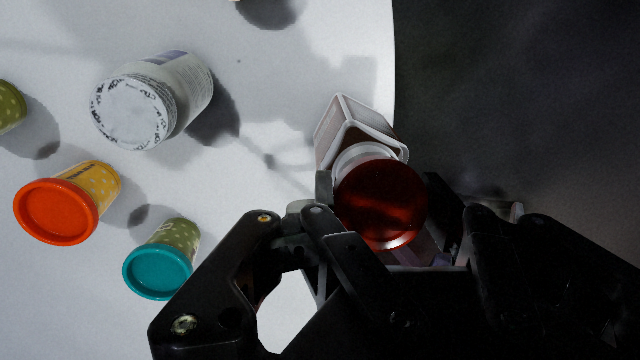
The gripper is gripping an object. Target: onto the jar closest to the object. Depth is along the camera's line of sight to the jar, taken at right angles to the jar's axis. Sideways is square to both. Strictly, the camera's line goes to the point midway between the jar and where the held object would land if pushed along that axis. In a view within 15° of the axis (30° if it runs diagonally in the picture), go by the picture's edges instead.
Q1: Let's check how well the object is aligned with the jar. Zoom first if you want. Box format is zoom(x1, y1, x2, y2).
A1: zoom(300, 90, 470, 260)
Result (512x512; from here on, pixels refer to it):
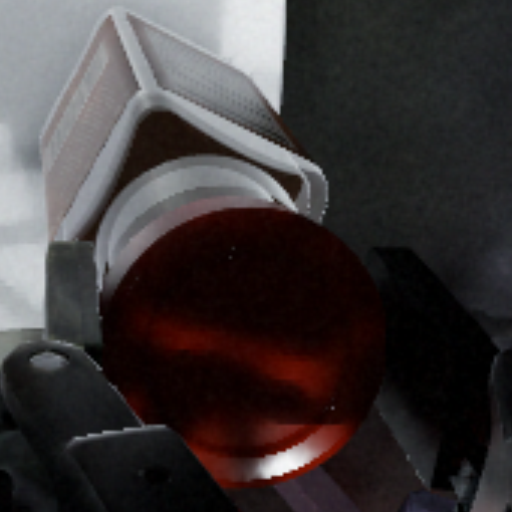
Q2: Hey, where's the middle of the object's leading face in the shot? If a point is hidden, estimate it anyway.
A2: (227, 331)
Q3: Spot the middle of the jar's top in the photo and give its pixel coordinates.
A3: (212, 290)
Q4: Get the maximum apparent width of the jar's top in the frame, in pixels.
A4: 225 px
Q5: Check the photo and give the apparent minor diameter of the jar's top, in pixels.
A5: 195 px
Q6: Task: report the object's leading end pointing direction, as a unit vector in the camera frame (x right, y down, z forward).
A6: [-0.04, -0.18, 0.98]
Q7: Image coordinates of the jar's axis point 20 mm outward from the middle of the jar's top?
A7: (234, 349)
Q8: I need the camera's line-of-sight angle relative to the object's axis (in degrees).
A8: 18°
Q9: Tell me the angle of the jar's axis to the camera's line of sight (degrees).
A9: 29°
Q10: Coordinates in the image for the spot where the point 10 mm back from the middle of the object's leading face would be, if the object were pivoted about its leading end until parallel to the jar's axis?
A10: (239, 363)
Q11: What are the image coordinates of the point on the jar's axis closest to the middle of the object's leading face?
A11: (223, 320)
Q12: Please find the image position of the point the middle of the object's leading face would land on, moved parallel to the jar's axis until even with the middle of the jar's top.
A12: (216, 301)
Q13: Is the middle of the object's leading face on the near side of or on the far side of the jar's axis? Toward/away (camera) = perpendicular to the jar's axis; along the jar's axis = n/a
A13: far side
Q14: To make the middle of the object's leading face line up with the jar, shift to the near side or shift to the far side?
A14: near side
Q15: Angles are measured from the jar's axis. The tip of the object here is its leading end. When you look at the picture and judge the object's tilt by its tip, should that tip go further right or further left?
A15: The tip should go further right.
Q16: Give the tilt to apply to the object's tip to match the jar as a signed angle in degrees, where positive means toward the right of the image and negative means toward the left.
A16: +6°
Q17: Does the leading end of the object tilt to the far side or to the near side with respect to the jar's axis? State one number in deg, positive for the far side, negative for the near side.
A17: 14
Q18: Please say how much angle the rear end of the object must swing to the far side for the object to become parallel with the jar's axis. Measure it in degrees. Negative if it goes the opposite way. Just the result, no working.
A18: 14
